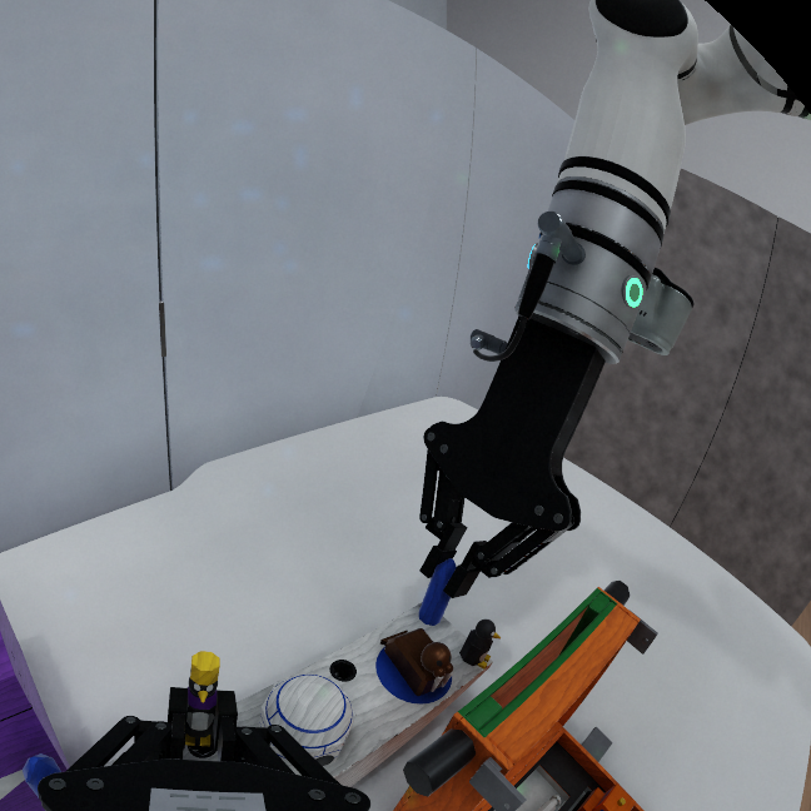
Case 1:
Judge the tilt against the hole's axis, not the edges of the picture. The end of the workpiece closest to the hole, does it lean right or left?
It leans left.
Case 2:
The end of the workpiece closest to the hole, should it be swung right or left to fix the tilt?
It should be swung right.
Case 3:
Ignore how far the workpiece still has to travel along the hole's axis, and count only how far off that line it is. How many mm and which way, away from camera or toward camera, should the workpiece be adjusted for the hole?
5.3 mm away from the camera.
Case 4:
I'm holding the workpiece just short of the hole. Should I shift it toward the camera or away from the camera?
I should shift it away from the camera.
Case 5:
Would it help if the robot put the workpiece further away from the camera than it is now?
Yes
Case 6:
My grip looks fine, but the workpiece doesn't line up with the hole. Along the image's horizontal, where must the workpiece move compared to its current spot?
To the right of it.
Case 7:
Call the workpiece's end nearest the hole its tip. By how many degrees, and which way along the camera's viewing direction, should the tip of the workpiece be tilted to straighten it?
9° away from the camera
